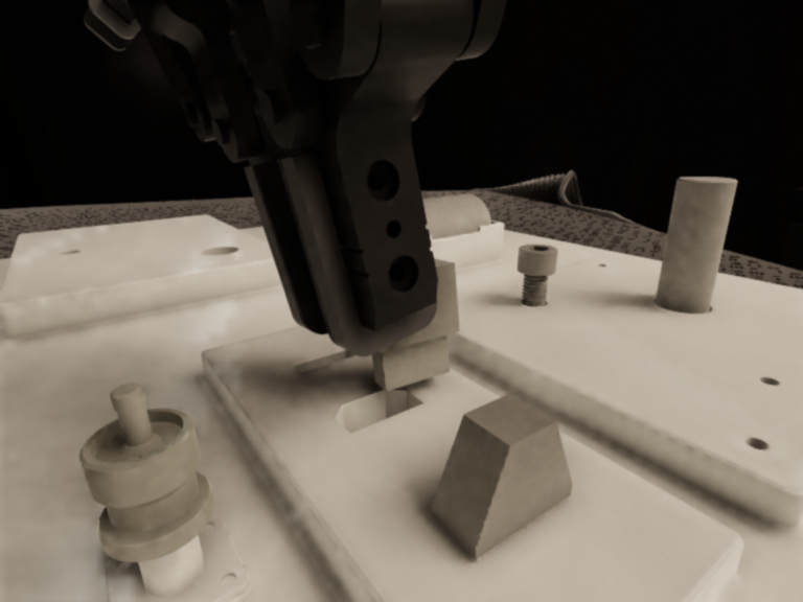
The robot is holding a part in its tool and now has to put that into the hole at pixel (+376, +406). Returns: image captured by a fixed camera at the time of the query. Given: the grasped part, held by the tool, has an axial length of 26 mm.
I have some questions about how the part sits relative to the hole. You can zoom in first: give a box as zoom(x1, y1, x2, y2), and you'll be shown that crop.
zoom(310, 300, 530, 520)
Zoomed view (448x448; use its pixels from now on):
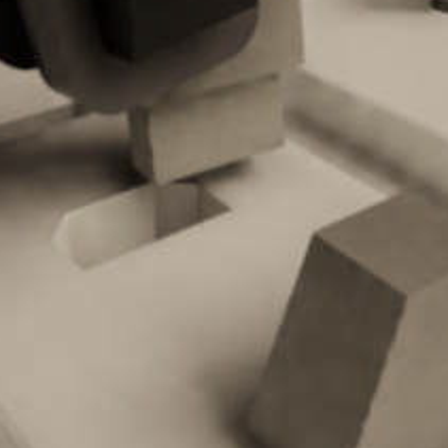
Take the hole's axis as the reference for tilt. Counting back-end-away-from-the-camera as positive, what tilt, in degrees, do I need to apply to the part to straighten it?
-5 degrees
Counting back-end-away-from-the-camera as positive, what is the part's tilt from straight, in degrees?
5 degrees
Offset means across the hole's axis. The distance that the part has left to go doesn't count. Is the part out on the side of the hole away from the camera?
Yes
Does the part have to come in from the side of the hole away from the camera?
Yes
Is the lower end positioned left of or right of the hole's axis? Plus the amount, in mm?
right, 8.0 mm
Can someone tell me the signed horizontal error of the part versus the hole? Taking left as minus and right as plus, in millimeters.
+8.0 mm
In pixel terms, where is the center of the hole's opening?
(135, 216)
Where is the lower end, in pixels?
(205, 153)
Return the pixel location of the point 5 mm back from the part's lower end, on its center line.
(201, 112)
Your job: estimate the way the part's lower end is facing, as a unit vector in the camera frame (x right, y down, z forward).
[0.10, 0.96, 0.26]
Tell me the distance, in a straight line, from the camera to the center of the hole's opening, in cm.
10.6 cm
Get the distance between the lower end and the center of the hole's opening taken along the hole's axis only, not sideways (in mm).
3.1 mm
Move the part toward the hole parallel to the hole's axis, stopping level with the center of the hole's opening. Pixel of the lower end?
(205, 176)
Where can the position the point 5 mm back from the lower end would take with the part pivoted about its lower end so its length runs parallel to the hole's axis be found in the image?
(205, 114)
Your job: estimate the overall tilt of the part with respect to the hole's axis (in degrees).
7 degrees
